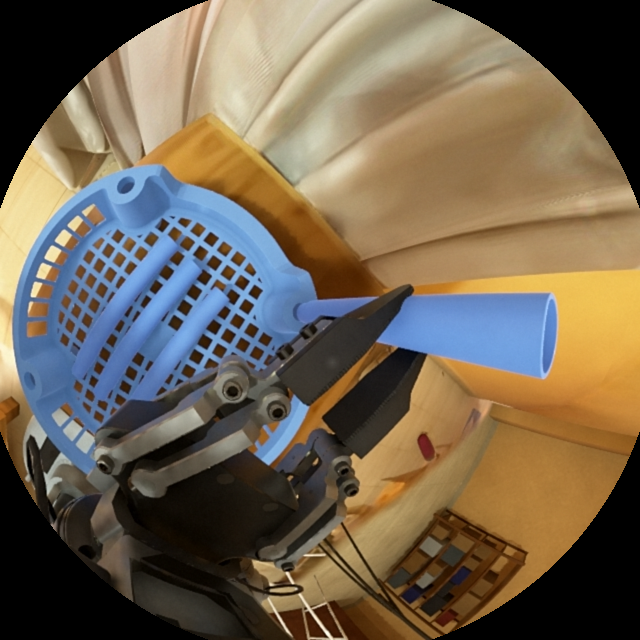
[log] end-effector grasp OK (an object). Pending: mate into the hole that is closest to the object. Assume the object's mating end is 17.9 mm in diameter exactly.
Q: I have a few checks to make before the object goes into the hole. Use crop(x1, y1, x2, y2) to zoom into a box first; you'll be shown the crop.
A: crop(270, 260, 370, 360)
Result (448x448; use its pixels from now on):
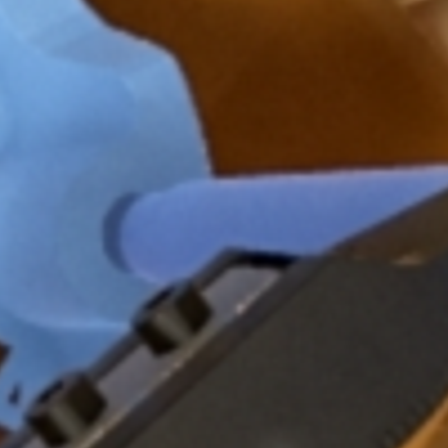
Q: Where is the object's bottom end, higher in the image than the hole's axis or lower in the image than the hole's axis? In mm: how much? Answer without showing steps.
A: Lower, 0.4 mm
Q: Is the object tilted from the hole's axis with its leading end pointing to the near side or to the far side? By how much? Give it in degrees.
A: Far side, 6°
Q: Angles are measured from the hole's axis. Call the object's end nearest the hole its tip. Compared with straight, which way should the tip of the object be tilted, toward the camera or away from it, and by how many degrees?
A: Toward the camera, 6°
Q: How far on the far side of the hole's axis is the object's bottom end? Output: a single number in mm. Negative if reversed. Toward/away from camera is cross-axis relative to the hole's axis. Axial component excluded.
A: -1.7
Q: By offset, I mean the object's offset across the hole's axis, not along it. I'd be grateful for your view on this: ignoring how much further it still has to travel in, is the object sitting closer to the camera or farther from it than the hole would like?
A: closer
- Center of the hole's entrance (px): (143, 233)
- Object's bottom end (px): (161, 237)
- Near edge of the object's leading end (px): (118, 234)
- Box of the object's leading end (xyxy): [118, 192, 203, 281]
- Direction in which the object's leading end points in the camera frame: [-0.37, -0.06, 0.93]
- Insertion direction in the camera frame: [-0.46, -0.05, 0.89]
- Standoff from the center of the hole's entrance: 13.4 mm
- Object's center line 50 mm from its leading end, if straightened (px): (292, 245)
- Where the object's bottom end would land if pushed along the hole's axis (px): (135, 235)
